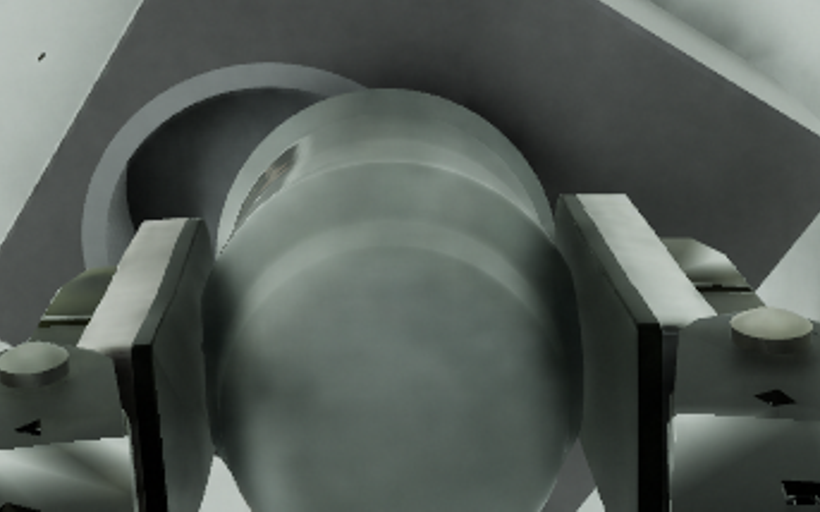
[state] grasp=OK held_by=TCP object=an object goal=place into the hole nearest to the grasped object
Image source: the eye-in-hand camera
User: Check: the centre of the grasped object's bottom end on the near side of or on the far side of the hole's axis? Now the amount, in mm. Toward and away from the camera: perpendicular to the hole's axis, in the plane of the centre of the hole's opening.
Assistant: 1.5 mm to the near side

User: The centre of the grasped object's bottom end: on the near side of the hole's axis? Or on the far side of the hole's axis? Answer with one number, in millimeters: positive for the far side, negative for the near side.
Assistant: -1.5

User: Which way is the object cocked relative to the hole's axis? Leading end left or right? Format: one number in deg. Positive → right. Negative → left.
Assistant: 2

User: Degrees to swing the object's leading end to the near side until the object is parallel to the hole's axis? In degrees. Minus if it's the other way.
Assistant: 13

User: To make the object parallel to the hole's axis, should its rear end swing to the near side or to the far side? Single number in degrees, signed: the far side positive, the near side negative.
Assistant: 13
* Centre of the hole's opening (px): (270,245)
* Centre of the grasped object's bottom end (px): (385,254)
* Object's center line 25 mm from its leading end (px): (387,299)
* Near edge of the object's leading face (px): (387,87)
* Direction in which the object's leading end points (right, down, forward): [0.08, -0.11, 0.99]
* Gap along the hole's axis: 6.3 mm
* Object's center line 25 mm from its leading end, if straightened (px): (394,347)
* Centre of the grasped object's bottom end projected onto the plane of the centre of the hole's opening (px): (383,235)
